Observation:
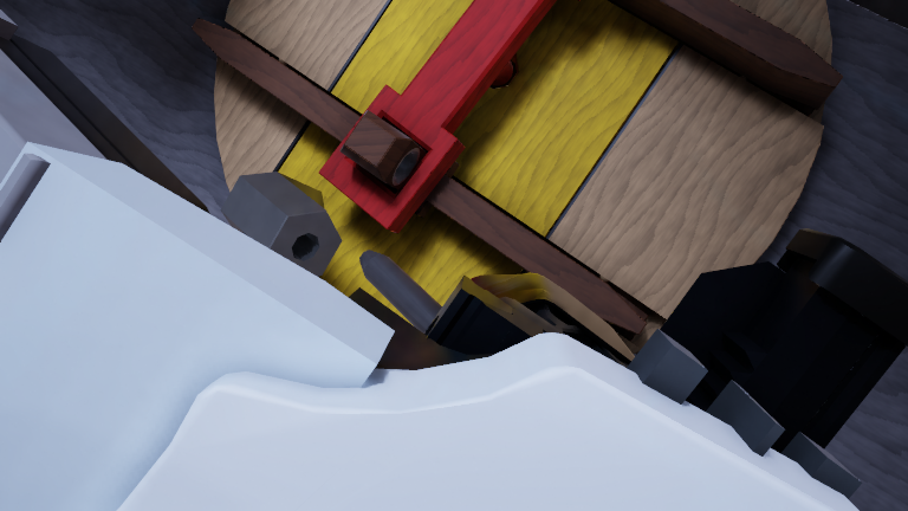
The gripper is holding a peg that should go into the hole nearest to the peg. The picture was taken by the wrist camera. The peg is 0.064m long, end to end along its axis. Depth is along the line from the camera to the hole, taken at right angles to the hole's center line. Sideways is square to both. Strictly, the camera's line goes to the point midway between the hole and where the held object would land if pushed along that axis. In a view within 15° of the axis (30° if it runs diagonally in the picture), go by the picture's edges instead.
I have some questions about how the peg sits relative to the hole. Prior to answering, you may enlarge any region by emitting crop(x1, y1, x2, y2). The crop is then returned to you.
crop(270, 150, 470, 350)
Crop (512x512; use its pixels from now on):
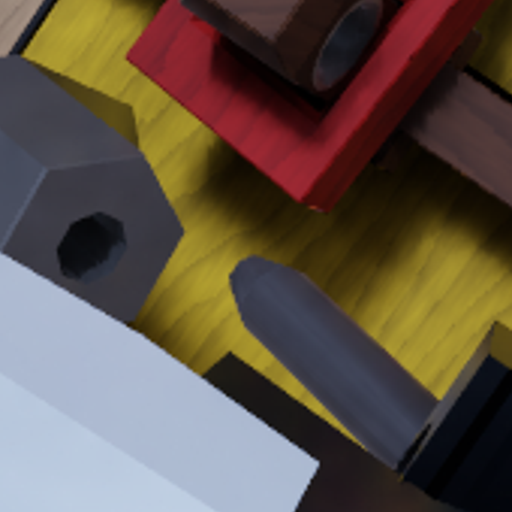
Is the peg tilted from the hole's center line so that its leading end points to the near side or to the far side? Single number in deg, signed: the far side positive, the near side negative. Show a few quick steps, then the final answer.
If it were straight, the peg would be seen about 41° from end-on
It's seen about 48° from end-on
Its rear end leans 48 - 41 = 7° to the far side, so its leading end points to the near side
So: -7
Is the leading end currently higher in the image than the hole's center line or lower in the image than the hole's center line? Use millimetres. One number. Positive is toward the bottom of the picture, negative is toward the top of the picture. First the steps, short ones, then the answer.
Leading end at [245, 272], hole at [92, 248]
Gap along the axis ≈ 24.9 mm
Pushed straight in, it lands at [122, 172]
Its miss has a component of 77.4 px toward the top of the picture
Scale that way ≈ 9.64 px/mm
Offset = 77.4 / 9.64 = 8.0 mm
So: -8.0
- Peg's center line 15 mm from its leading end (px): [333, 357]
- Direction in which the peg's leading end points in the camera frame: [-0.60, -0.52, 0.61]
